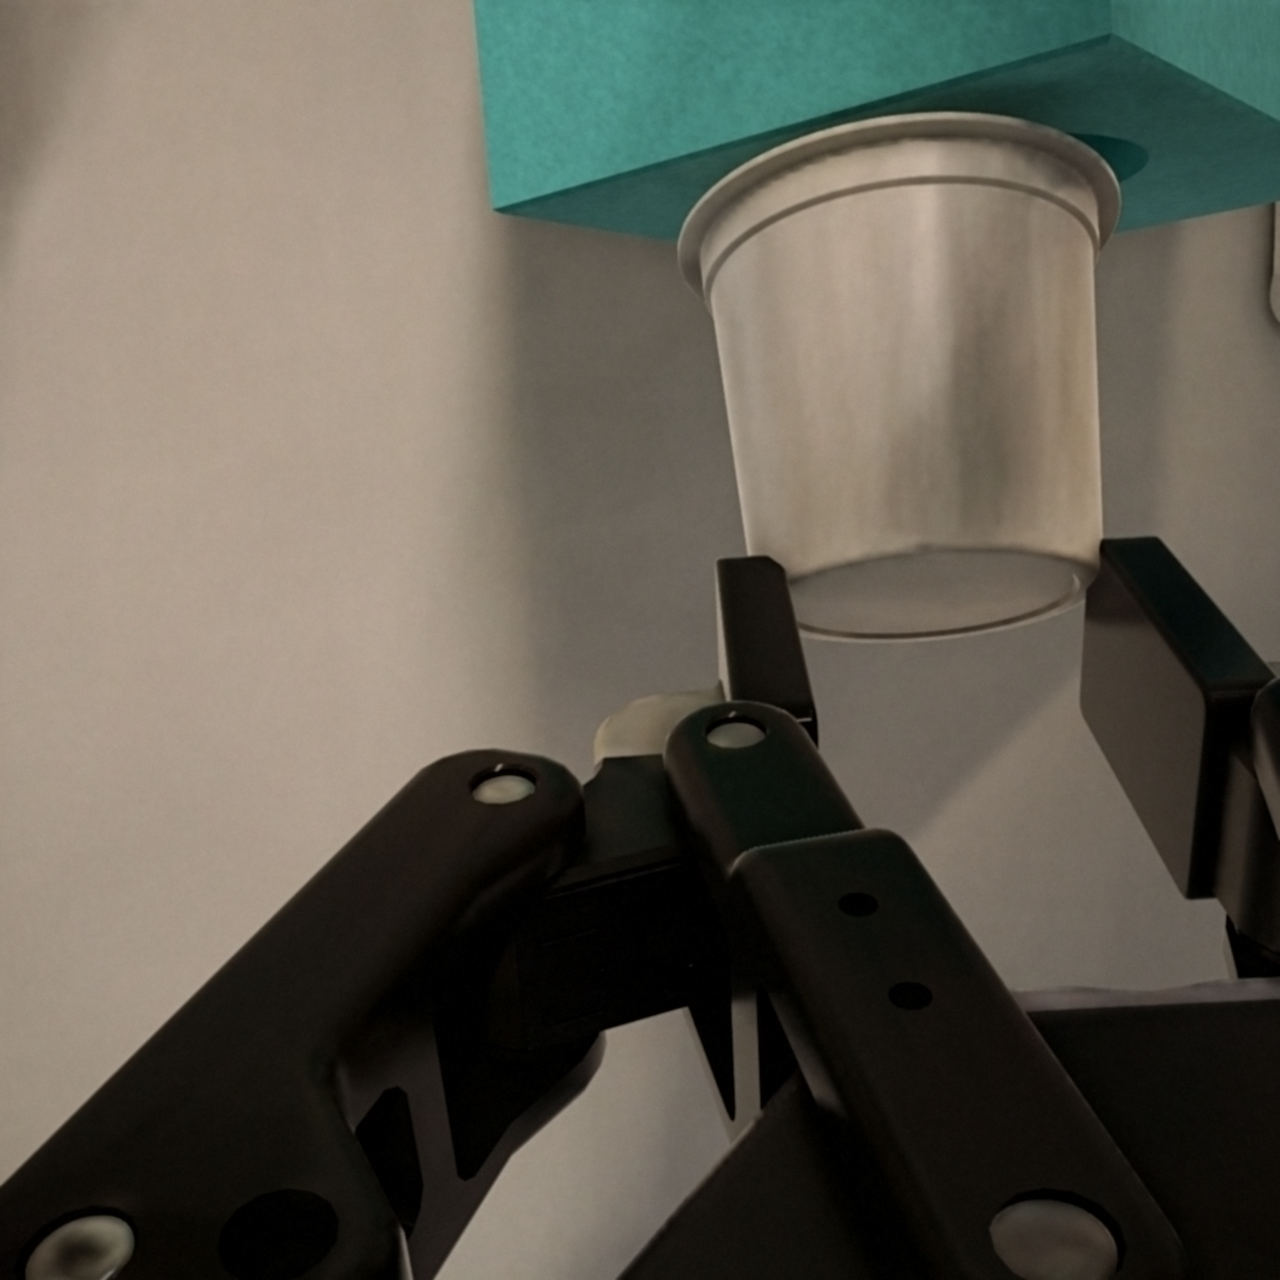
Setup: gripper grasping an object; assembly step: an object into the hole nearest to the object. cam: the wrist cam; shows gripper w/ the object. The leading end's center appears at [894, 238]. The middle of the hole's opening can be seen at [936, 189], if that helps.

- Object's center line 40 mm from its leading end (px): [923, 566]
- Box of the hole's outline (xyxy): [734, 132, 1148, 233]
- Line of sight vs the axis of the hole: 78°
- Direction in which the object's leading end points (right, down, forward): [-0.04, -0.97, 0.25]
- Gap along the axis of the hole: 1.06 cm
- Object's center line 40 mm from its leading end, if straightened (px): [919, 581]
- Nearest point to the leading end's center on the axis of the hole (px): [941, 270]
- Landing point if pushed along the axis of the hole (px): [887, 145]

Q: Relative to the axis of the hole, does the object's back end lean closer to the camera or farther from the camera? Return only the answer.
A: Closer

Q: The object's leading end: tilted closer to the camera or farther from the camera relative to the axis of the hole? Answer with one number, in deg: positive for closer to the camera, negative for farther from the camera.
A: -18

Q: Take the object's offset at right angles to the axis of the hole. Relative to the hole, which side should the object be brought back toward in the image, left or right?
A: Right

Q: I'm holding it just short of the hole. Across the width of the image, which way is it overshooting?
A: To the left.

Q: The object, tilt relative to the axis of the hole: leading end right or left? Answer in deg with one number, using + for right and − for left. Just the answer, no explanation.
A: -1

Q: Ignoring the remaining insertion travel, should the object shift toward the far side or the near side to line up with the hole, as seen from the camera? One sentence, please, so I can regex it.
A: It should shift toward the far side.
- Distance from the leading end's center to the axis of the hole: 2.83 cm
